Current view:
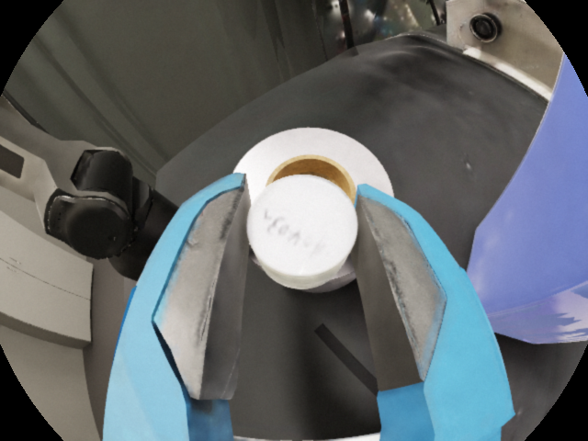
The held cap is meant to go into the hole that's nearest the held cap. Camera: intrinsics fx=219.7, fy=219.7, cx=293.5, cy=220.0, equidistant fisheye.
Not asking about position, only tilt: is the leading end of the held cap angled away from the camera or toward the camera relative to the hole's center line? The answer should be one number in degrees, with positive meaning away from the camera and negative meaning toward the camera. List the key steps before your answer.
If it were straight, the held cap would be seen about 13° from end-on
It's seen about 19° from end-on
Its rear end leans 19 - 13 = 6° away from the camera, so its leading end points toward the camera
Answer: -6
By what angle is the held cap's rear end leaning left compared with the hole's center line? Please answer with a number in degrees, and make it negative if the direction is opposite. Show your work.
Leading end at [301, 242]
20 mm back along its center line: [302, 224]
If it were straight, that would be at [301, 229]
The difference has a component of 0.6 px right
At about 2.86 px/mm, that's 0.6 / 2.86 = 0.2 mm
Its rear end leans asin(0.2 / 20) = 1° that way, so its leading end points left
Answer: -1
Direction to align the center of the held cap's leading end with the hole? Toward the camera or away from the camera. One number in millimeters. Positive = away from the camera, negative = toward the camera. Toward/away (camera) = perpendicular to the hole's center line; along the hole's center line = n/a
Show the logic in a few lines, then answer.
Leading end at [301, 242], hole at [310, 192]
Gap along the axis ≈ 6.2 mm
Pushed straight in, it lands at [302, 245]
Its miss has a component of 53.0 px toward the camera
Scale that way ≈ 1.97 px/mm
Offset = 53.0 / 1.97 = 26.9 mm
Answer: +26.9
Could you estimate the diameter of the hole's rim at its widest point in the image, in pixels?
82
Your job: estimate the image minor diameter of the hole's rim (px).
74
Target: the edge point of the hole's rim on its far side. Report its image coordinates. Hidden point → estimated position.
[310, 158]
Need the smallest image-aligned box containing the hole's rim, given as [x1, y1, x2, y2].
[269, 158, 351, 232]
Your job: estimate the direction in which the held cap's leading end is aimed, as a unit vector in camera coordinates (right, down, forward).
[0.03, 0.42, 0.91]
